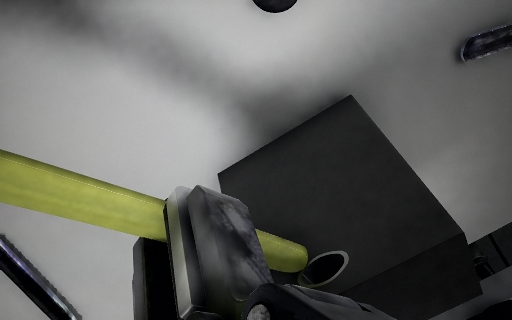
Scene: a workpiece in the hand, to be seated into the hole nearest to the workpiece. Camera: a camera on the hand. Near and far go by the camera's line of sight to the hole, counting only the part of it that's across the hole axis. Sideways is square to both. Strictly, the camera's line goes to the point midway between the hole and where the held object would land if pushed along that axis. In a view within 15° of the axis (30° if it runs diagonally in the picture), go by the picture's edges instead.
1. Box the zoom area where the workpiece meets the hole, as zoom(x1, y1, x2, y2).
zoom(240, 180, 380, 320)
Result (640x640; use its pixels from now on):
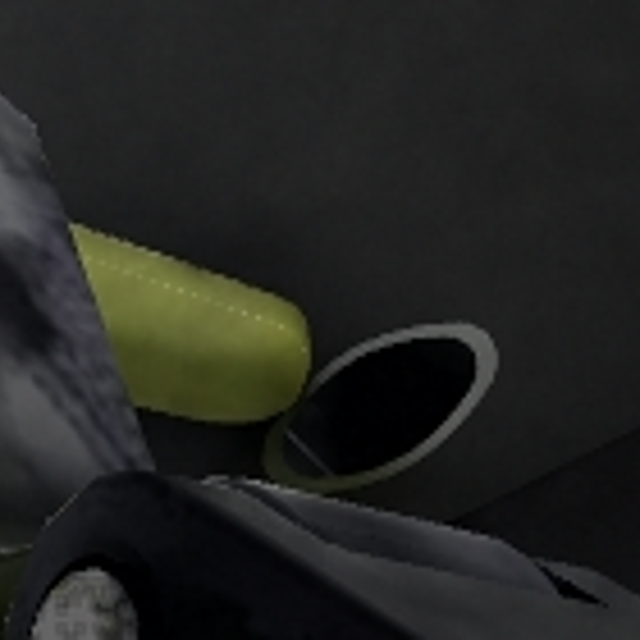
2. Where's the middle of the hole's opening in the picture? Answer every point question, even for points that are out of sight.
(377, 406)
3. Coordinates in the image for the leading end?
(277, 370)
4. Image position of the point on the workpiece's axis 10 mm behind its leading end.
(184, 343)
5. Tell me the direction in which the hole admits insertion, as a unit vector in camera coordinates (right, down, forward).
[0.49, 0.61, 0.63]
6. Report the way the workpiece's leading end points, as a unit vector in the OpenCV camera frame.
[0.76, 0.34, 0.55]
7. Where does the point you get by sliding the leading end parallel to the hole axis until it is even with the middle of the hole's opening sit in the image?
(287, 381)
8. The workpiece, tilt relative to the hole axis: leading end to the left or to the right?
right
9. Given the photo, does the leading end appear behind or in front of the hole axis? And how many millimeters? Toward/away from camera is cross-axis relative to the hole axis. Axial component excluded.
7.1 mm behind
